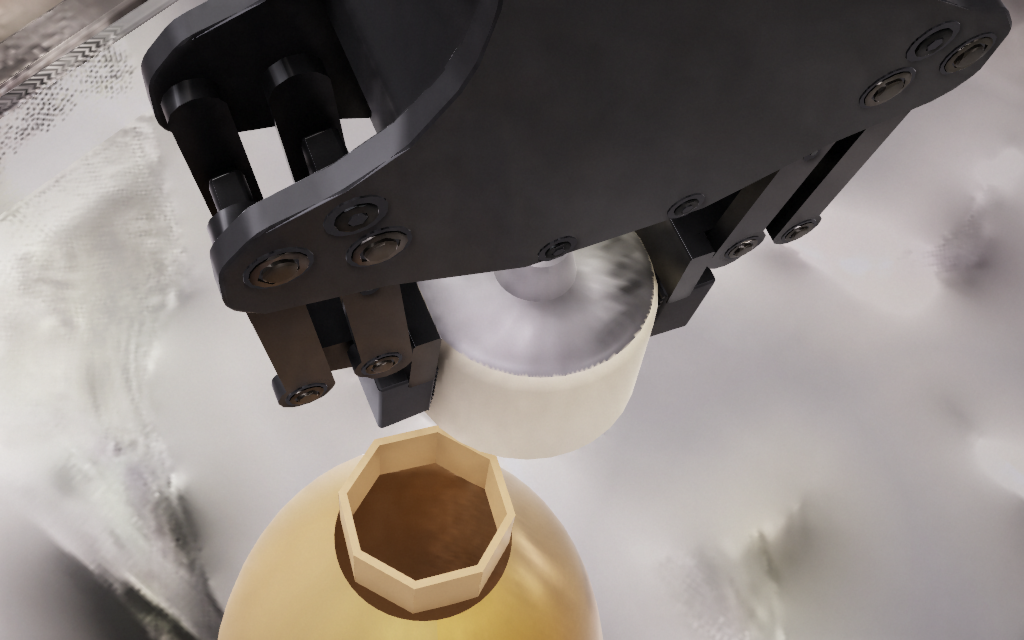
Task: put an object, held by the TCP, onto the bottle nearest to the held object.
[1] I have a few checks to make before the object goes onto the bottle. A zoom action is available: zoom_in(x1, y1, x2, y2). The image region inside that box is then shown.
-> zoom_in(210, 110, 740, 640)
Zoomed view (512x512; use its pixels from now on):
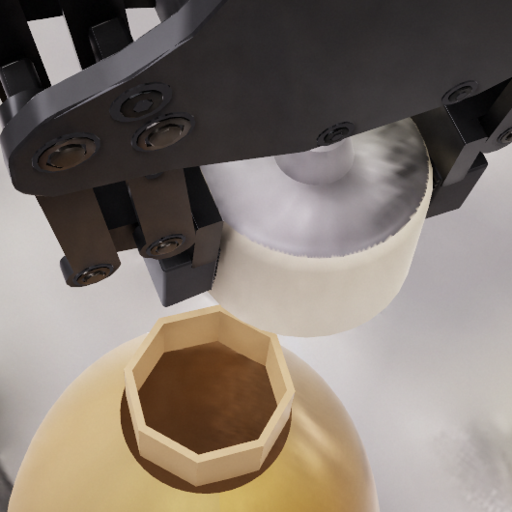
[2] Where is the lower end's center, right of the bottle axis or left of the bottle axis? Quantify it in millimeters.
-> 12.4 mm right
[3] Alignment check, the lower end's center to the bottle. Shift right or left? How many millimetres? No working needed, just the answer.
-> 12.4 mm left
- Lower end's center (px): (300, 241)
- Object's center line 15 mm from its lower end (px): (308, 190)
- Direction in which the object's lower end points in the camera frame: [-0.08, 0.55, 0.83]
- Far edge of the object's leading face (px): (310, 152)
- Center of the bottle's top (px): (209, 380)
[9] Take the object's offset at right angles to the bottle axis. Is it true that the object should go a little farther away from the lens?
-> No
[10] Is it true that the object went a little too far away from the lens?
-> Yes
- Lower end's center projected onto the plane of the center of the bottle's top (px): (283, 327)
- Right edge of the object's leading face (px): (410, 255)
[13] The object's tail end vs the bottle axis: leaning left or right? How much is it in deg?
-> 1 deg left
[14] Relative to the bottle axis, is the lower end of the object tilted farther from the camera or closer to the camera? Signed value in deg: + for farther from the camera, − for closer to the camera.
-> -1
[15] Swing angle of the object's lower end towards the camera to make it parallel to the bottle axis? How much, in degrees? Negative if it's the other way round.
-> -1
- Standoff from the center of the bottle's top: 32.1 mm
